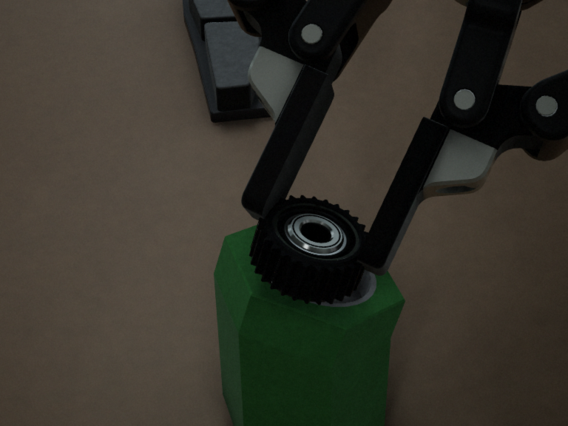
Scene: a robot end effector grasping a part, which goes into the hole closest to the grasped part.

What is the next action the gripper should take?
Swing the part's back end 7° farther from the camera, pivoting on its leading end. Shift the part 2.7 mm right and 17.5 mm farther from the camera. Then slide it straight in.
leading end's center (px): (304, 267)
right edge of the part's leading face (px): (358, 286)
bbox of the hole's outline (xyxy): [259, 233, 371, 303]
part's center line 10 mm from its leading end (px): (314, 237)
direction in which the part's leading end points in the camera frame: [-0.24, 0.76, 0.60]
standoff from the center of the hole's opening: 9.7 mm
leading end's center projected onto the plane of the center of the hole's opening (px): (293, 298)
